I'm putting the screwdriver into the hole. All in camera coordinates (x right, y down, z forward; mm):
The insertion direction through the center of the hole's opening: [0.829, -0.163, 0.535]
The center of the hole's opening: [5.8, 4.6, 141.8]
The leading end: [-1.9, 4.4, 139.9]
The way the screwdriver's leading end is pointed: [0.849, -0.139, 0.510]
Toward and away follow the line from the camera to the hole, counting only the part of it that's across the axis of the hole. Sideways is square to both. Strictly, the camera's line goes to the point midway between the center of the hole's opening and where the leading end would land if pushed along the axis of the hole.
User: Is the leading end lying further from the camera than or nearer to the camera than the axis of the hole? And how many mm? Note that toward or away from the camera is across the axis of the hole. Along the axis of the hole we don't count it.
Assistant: 2.4 mm further
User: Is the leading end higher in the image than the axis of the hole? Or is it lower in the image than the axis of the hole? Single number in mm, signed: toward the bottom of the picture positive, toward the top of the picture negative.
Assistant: -1.7
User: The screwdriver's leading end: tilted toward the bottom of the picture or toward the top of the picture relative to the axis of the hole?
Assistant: down
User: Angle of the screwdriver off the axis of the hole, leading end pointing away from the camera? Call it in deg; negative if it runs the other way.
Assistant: -1.6
